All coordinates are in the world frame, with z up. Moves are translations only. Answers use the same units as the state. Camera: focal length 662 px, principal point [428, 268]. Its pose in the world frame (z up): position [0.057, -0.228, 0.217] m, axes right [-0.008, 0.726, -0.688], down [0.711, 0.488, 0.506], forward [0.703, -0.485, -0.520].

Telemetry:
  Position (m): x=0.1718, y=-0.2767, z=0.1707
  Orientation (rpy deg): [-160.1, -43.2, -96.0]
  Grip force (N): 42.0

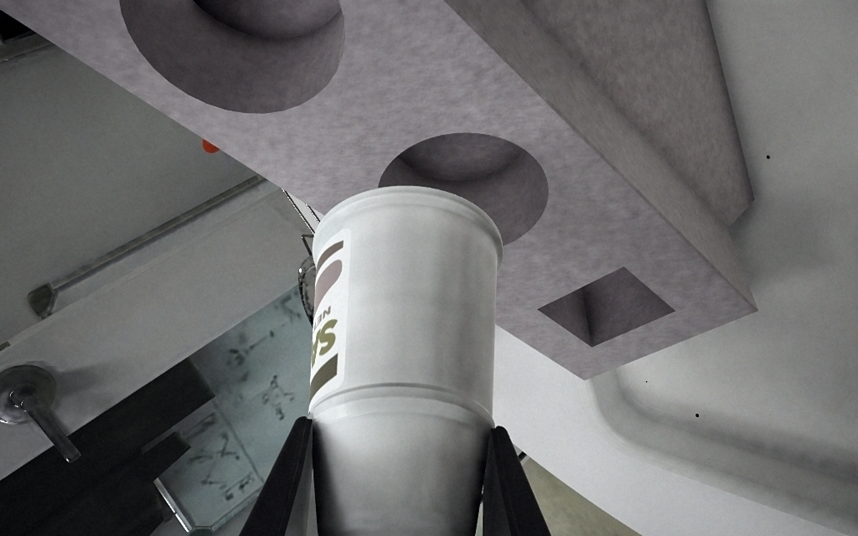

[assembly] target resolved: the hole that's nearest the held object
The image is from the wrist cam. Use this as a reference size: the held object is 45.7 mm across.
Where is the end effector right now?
x=0.1718, y=-0.2767, z=0.1707
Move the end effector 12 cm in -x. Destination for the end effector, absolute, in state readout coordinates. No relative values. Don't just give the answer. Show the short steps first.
Now at x=0.1718, y=-0.2767, z=0.1707
Move by x=-0.1200, y=0.0000, z=0.0000
x: 0.1718 - 0.1200 = 0.0518
y: -0.2767 + 0.0000 = -0.2767
z: 0.1707 + 0.0000 = 0.1707
Answer: x=0.0518, y=-0.2767, z=0.1707
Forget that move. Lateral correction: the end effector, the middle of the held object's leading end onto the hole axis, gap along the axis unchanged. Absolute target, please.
x=0.1897, y=-0.2671, z=0.1589
